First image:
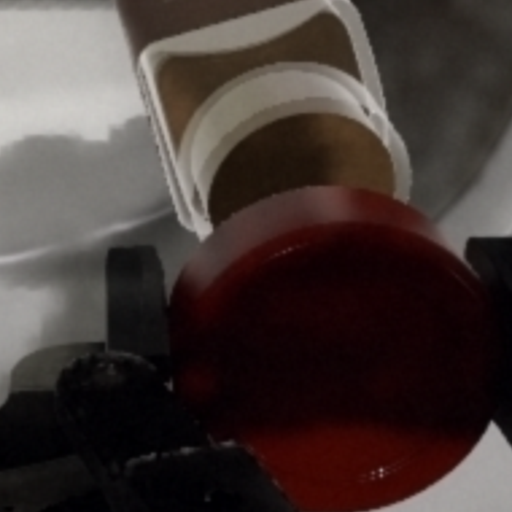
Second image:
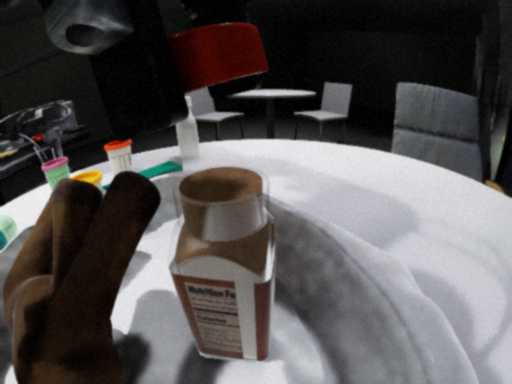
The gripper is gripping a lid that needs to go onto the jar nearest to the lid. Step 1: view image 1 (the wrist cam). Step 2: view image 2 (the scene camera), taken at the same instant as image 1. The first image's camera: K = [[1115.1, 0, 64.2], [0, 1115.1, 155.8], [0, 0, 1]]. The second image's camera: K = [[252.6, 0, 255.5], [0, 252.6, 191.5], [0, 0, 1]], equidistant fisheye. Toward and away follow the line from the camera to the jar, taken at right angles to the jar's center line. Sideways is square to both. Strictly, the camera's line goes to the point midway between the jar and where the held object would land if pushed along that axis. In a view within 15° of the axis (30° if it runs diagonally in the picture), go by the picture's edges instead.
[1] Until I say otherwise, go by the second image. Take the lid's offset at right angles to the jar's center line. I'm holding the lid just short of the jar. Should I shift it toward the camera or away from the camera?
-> I should shift it away from the camera.

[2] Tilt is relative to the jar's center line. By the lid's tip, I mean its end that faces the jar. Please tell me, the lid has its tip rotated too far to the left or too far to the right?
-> Too far to the right.

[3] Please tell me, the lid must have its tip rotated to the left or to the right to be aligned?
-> To the left.

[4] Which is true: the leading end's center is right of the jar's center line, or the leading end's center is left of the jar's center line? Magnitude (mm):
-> 4 mm left

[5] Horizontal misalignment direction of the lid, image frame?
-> left

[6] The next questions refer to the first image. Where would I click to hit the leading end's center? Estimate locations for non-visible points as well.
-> (318, 328)

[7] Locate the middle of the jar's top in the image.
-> (302, 196)

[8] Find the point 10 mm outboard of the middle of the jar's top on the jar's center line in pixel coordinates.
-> (318, 228)

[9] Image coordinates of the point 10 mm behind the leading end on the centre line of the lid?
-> (333, 361)

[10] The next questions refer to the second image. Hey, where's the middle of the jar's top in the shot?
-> (220, 181)

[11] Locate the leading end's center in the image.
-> (202, 88)

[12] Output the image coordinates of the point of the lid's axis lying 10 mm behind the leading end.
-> (194, 59)

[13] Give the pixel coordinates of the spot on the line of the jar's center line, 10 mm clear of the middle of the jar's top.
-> (218, 156)

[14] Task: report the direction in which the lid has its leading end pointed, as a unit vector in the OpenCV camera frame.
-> [0.24, 0.87, 0.43]

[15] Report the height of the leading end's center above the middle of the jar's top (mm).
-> 36

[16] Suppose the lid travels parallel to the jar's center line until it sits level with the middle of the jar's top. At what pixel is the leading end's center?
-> (211, 188)

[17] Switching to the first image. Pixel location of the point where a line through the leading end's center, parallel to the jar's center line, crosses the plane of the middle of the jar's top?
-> (262, 199)
